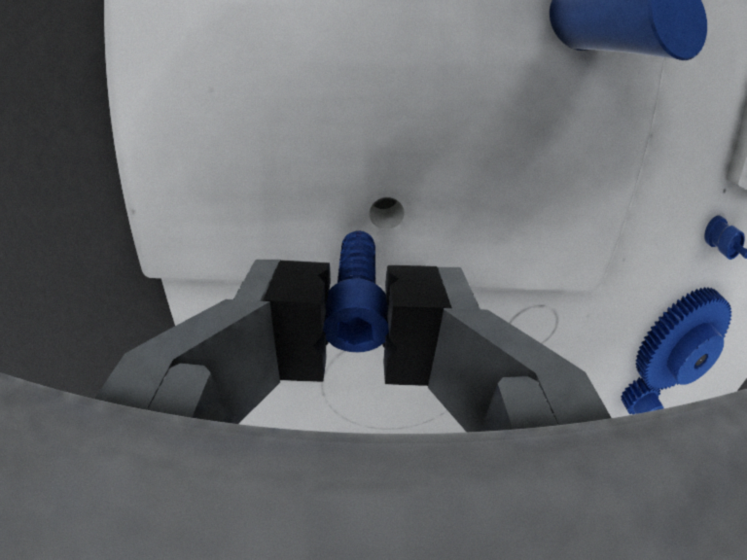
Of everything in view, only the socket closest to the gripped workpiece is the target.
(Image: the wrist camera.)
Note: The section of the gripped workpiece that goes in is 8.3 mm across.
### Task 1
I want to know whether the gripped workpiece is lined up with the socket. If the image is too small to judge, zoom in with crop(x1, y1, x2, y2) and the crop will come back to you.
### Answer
crop(270, 180, 440, 350)
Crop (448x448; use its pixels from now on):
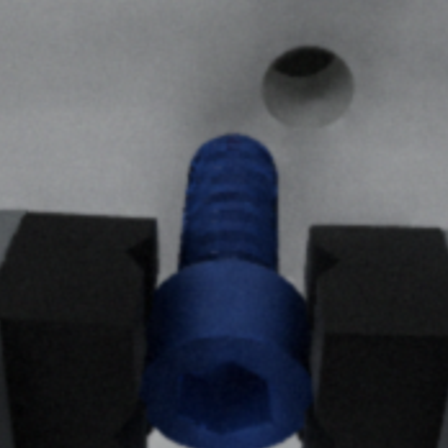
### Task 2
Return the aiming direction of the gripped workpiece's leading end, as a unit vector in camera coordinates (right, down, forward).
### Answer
[-0.01, -0.64, 0.77]
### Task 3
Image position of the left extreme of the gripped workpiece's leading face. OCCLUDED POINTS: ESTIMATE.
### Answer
(189, 174)
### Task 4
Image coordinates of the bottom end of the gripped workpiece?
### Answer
(233, 171)
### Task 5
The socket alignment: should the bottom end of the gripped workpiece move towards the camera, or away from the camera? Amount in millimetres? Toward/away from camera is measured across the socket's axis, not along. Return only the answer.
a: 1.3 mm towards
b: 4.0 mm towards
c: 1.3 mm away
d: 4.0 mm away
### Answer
b
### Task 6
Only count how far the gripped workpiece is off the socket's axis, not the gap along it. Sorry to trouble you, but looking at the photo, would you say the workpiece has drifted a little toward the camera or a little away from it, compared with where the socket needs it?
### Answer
away
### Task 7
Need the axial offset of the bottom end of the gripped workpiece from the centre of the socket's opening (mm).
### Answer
8.4 mm
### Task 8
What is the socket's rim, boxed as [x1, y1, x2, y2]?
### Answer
[263, 48, 353, 130]
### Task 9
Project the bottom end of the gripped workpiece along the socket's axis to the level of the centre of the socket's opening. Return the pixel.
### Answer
(233, 132)
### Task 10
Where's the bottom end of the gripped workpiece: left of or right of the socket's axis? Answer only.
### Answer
Left
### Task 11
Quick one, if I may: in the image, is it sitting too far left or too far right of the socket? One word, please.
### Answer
left
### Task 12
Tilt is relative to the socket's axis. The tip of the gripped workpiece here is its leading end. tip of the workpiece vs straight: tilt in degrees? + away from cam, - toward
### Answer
-6°
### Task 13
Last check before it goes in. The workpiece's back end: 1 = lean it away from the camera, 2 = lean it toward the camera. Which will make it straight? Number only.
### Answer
2
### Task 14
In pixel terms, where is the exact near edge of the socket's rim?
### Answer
(305, 47)
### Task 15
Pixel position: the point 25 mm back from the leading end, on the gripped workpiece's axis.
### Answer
(228, 363)
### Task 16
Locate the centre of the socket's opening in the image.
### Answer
(308, 89)
